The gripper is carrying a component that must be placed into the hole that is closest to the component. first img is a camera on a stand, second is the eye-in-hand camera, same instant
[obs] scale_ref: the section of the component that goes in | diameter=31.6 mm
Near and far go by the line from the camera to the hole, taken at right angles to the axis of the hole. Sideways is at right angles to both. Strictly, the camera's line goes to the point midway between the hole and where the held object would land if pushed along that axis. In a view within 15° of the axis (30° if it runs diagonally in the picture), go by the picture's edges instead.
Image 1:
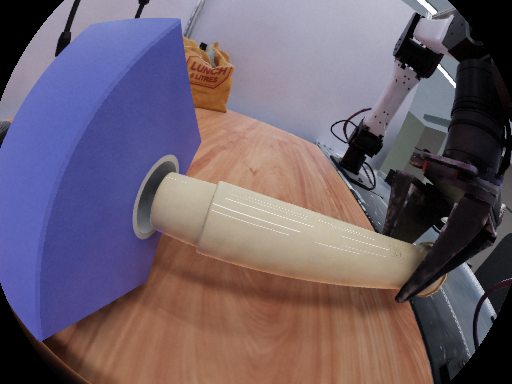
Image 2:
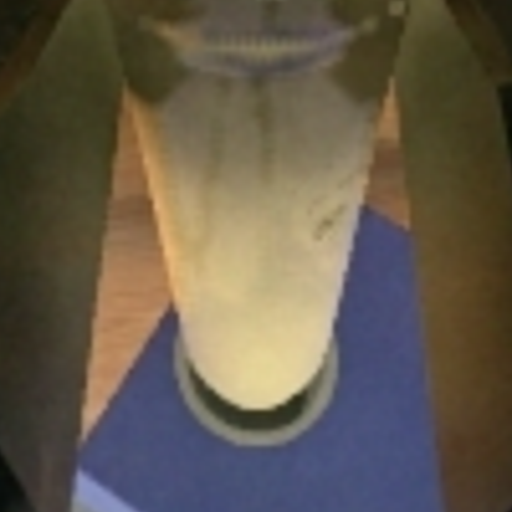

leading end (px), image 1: (162, 200)
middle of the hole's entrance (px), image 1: (158, 197)
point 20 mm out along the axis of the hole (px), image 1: (201, 215)
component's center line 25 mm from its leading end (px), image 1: (217, 219)
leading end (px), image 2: (256, 351)
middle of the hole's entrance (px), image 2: (256, 355)
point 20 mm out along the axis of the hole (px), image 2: (266, 331)
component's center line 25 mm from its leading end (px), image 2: (256, 320)
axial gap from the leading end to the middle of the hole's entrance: 1.8 mm
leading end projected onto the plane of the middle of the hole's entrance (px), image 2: (256, 353)
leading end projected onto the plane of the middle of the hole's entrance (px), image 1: (158, 198)

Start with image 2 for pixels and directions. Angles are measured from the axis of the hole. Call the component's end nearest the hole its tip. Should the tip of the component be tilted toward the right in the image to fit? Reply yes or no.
no

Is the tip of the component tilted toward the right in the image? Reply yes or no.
yes

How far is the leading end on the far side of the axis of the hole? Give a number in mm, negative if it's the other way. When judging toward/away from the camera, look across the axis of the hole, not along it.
0.3

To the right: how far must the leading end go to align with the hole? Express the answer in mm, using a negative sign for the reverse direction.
0.3

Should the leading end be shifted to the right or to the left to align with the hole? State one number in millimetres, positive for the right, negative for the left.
0.3

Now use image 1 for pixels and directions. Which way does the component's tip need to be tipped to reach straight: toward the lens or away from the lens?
Away from the lens, by 5°.

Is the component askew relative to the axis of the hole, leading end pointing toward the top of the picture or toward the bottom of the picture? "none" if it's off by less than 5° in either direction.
none

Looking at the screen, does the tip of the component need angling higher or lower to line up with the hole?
Higher
